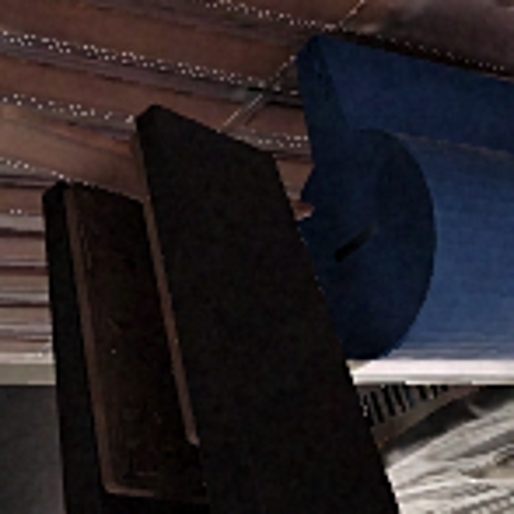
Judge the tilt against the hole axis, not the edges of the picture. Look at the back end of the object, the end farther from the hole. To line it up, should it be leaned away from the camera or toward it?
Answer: Away

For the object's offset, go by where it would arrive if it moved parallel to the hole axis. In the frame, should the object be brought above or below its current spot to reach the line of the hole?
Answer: Below

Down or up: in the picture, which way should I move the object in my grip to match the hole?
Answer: down

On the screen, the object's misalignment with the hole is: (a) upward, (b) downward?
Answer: (a) upward

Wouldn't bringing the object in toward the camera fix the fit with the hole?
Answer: Yes

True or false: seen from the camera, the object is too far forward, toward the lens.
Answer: False

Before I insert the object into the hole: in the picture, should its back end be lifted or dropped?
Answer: Dropped

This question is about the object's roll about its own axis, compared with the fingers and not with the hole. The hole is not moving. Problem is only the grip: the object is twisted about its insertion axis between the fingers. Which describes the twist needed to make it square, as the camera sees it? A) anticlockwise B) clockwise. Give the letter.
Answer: A

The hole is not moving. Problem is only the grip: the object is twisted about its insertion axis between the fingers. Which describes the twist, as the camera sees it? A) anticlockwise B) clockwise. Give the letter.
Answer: B
